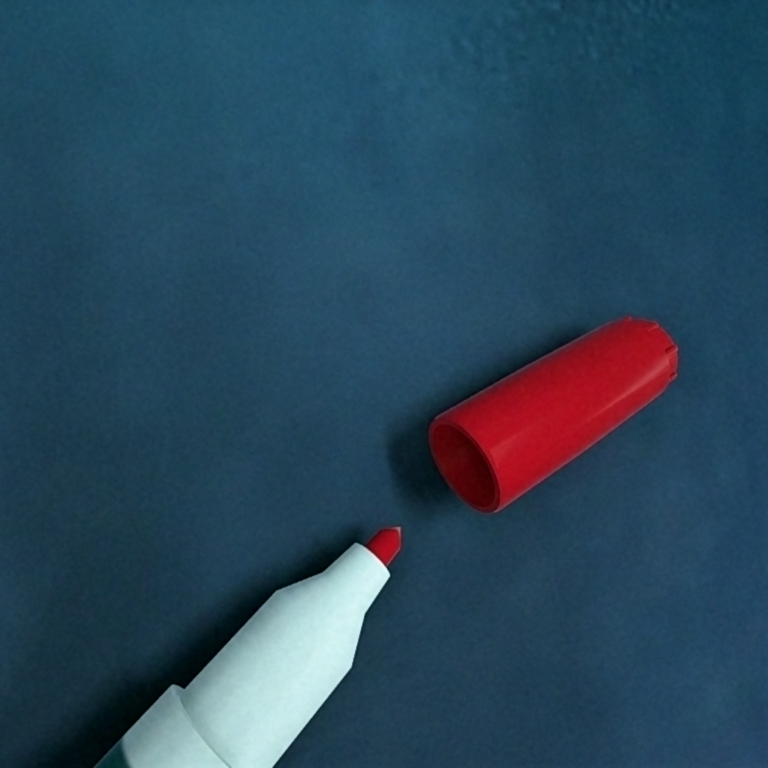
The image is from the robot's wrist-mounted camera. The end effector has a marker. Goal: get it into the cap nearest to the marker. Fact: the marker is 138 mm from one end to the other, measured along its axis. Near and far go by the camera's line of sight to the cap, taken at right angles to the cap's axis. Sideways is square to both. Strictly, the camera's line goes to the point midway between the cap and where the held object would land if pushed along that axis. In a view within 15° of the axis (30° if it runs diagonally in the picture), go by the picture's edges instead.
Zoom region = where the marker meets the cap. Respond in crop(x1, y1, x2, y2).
crop(120, 310, 540, 730)
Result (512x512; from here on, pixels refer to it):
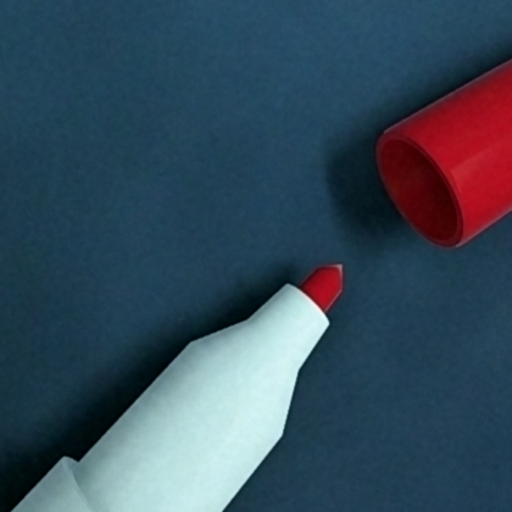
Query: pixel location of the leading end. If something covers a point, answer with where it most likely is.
[341, 264]
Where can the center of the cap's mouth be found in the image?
[416, 190]
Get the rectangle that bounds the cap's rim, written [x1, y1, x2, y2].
[381, 139, 457, 240]
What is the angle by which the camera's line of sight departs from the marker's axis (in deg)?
74
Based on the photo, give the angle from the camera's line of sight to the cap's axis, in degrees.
64
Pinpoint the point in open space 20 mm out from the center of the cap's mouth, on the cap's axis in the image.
[283, 273]
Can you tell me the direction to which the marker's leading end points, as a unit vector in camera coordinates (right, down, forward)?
[0.65, -0.62, 0.44]
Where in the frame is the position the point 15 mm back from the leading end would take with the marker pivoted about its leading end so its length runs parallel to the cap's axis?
[235, 333]
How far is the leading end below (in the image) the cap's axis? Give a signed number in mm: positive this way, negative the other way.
3
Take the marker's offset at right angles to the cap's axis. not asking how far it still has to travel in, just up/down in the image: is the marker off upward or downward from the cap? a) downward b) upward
a
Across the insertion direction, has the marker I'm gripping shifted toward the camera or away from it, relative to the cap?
It has shifted away from the camera.
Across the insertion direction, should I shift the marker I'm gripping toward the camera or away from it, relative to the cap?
I should shift it toward the camera.
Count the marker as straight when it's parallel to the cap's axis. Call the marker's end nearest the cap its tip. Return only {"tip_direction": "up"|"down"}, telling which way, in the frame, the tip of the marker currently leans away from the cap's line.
{"tip_direction": "up"}
